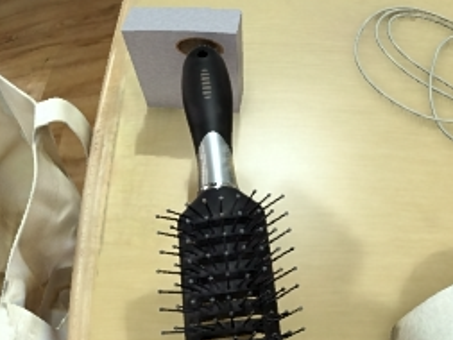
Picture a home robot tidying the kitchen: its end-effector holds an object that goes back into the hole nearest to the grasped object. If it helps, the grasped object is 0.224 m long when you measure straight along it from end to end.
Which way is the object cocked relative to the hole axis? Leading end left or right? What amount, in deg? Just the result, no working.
Left, 15°
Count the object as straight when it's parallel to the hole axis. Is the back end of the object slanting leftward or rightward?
It slants rightward.
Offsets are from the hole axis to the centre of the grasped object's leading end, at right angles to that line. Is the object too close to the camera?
Yes.
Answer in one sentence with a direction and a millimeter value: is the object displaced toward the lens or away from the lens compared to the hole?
It is displaced 5.1 mm toward the lens.
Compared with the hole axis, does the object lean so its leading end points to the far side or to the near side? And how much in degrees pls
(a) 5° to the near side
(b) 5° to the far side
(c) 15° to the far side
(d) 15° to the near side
b
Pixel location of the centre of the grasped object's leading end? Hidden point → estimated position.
[201, 47]
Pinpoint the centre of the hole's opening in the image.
[199, 48]
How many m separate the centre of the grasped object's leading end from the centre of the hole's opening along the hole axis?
0.0038 m
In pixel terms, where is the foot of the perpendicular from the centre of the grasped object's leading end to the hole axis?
[198, 51]
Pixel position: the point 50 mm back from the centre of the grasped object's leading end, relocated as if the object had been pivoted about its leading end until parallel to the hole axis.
[185, 104]
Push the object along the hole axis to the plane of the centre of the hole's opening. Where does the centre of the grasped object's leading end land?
[202, 43]
